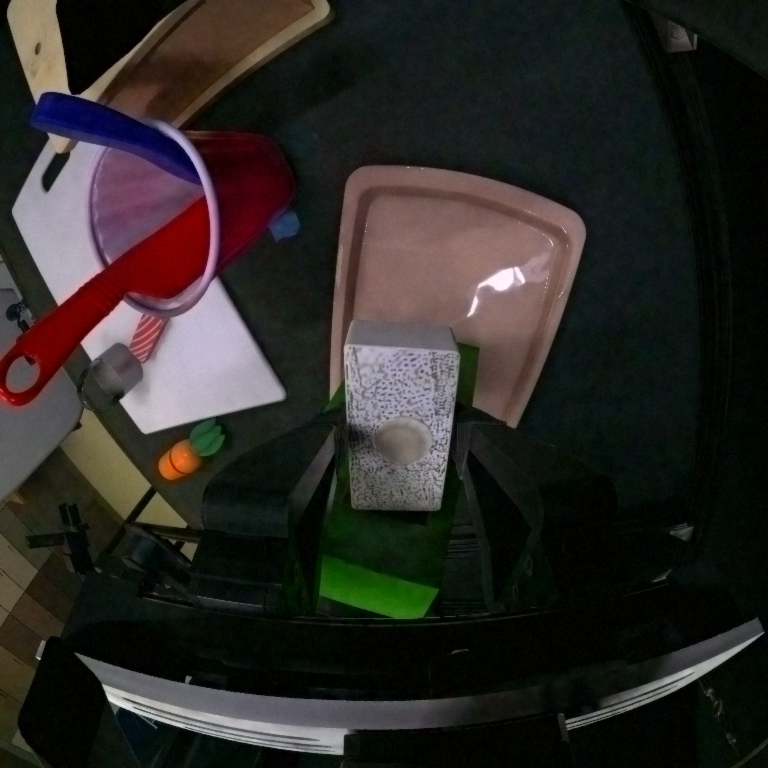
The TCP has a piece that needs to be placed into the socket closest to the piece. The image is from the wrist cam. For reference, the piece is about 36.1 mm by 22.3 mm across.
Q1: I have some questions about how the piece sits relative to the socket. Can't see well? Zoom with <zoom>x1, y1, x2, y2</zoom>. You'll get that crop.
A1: <zoom>230, 240, 550, 560</zoom>
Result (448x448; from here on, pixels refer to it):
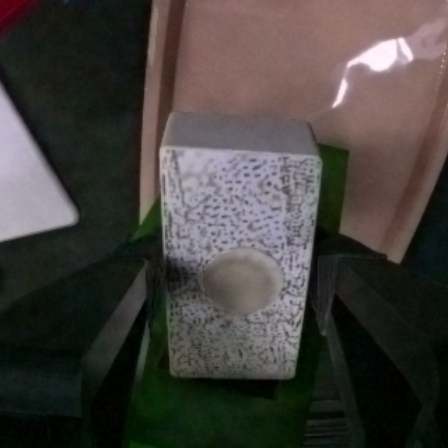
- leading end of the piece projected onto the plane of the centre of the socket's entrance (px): (231, 358)
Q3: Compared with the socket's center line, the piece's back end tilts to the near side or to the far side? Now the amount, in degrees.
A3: far side, 6.5°
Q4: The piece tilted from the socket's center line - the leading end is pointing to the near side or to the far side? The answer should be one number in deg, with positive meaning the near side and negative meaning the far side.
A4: 6.5
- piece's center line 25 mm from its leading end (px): (235, 290)
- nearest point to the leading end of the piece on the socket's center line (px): (226, 351)
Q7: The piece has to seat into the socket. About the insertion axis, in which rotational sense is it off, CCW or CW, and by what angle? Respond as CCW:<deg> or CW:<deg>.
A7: CCW:13.4
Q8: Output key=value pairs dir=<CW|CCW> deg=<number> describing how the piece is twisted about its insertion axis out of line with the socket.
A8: dir=CCW deg=13.4
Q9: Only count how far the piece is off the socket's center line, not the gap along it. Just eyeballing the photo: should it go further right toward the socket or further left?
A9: It should go further left.
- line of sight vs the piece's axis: 44.1°
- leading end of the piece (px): (232, 353)
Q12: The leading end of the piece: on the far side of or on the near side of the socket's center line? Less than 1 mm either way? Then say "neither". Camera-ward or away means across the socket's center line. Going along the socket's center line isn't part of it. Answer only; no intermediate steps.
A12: neither
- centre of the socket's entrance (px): (225, 357)
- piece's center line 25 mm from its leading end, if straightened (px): (243, 298)
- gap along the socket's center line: 2.9 mm
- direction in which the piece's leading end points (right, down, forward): [-0.01, 0.86, 0.50]
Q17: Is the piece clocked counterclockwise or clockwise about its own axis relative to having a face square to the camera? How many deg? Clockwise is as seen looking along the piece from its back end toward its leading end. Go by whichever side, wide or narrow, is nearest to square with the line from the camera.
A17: counterclockwise, 1.5°
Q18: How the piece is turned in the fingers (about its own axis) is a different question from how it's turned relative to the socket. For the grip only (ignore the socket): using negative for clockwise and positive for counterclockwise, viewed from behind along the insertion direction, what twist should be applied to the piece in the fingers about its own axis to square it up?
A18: 2.3°
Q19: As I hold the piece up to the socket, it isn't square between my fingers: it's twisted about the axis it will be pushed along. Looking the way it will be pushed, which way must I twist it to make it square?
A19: Counterclockwise
